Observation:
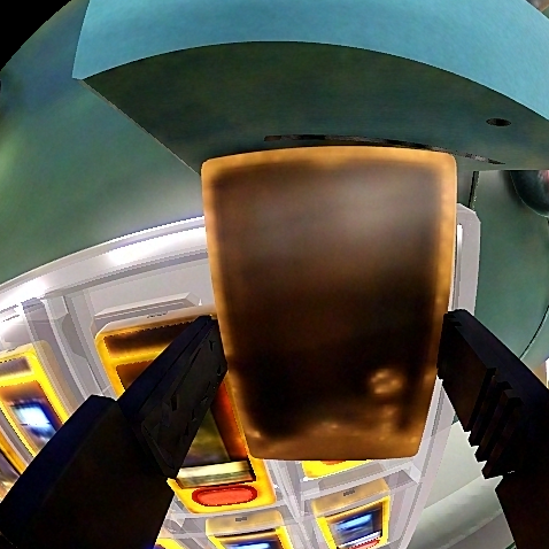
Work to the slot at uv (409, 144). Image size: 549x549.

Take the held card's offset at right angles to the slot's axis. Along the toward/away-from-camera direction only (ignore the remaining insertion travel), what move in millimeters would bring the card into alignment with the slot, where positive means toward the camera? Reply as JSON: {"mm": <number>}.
{"mm": -5.9}

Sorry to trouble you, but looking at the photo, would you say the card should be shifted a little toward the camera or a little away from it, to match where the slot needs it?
away

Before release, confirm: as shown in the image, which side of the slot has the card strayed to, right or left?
Left

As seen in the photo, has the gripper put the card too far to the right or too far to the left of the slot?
It has put it too far to the left.

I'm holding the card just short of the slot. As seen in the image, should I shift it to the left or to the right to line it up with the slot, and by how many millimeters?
To the right, 17.4 mm
